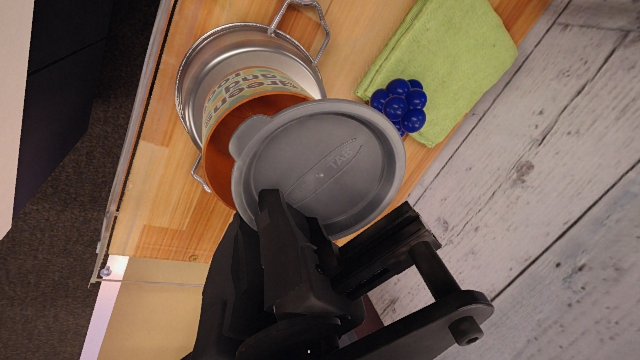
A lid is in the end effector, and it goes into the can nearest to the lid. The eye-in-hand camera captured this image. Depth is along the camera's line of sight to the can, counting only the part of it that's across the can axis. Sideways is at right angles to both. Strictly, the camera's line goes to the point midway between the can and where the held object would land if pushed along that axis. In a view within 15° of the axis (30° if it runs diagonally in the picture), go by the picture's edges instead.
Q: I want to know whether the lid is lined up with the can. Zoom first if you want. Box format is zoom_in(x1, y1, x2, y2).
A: zoom_in(100, 0, 460, 360)
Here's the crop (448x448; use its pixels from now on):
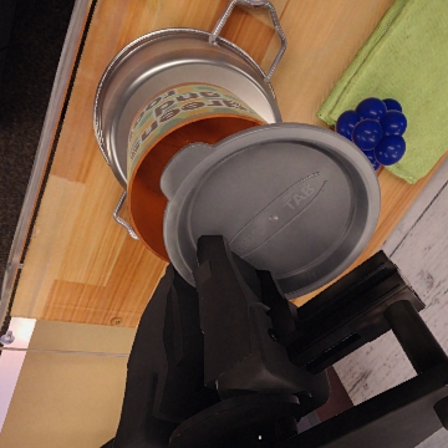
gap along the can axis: 21 mm
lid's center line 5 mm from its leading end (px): (277, 228)
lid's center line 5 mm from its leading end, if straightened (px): (278, 227)
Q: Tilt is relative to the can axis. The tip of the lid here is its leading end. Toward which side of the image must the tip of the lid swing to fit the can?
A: Left
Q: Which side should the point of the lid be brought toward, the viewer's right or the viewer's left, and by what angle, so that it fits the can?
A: The viewer's left, 7°
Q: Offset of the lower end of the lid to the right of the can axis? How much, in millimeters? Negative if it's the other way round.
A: 12
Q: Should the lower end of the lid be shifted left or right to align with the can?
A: left
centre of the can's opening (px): (222, 202)
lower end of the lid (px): (273, 218)
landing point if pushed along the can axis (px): (254, 187)
